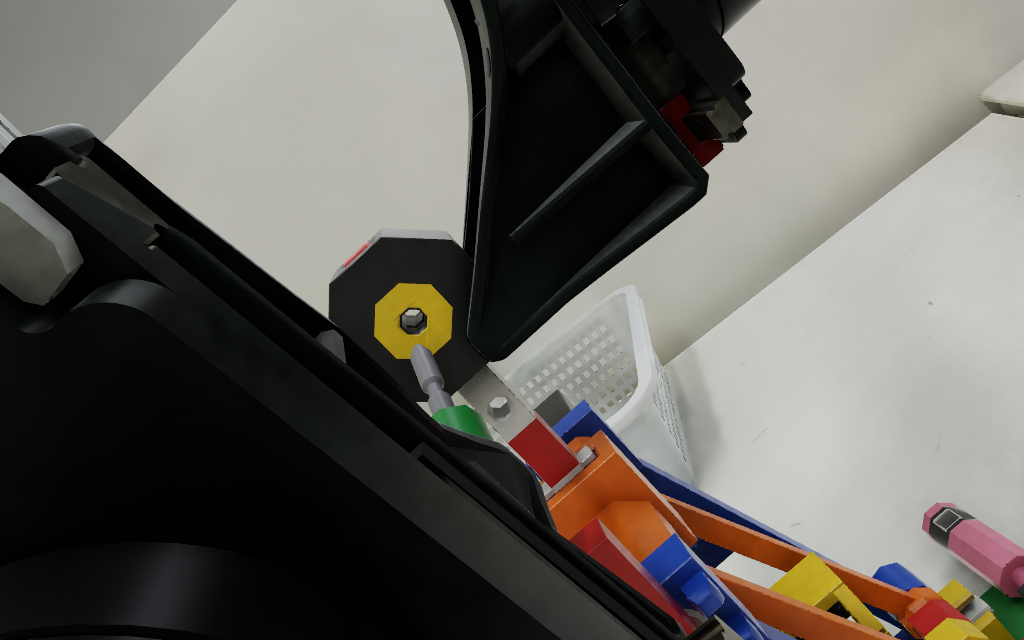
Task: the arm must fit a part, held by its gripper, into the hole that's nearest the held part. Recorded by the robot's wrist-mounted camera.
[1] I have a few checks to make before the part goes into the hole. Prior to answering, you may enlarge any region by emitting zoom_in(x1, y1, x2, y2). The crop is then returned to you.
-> zoom_in(340, 300, 470, 430)
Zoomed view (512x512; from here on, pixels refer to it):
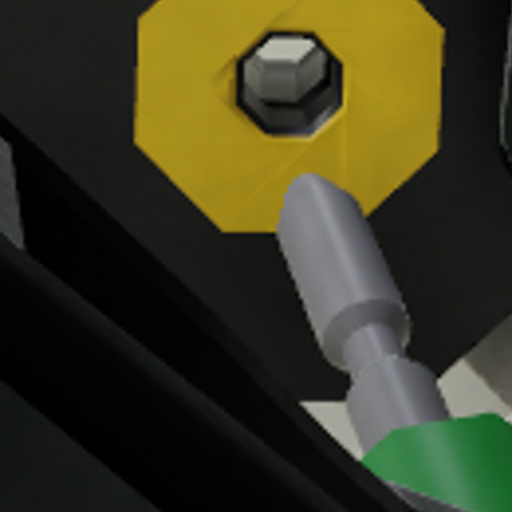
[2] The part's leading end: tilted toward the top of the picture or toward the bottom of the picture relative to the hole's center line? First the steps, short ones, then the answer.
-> Leading end at [305, 188]
30 mm back along its center line: [423, 474]
If it were straight, that would be at [322, 300]
The difference has a component of 193.6 px toward the bottom of the picture
At about 15.86 px/mm, that's 193.6 / 15.86 = 12.2 mm
Its tail end leans asin(12.2 / 30) = 24° that way, so its leading end points toward the top of the picture
Answer: Up
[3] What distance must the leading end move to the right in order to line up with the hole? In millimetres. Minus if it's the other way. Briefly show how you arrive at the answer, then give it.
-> Leading end at [305, 188], hole at [290, 85]
Gap along the axis ≈ 16.2 mm
Pushed straight in, it lands at [298, 139]
Its miss has a component of 7.3 px to the right
Scale that way ≈ 13.77 px/mm
Offset = 7.3 / 13.77 = 0.5 mm
Answer: -0.5
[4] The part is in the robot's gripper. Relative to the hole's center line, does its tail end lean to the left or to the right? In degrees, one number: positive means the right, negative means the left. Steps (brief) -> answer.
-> Leading end at [305, 188]
30 mm back along its center line: [423, 474]
If it were straight, that would be at [322, 300]
The difference has a component of 101.1 px to the right
At about 16.52 px/mm, that's 101.1 / 16.52 = 6.1 mm
Its tail end leans asin(6.1 / 30) = 12° that way, so its leading end points to the left
Answer: 12
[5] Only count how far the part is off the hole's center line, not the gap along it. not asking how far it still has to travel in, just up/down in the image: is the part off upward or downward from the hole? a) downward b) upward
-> a
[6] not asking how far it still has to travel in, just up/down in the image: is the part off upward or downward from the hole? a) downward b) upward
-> a
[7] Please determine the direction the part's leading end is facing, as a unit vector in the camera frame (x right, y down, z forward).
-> [-0.33, -0.56, 0.76]
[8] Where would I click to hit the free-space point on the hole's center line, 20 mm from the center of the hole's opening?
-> [298, 142]
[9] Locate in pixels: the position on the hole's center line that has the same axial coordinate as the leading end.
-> [296, 130]
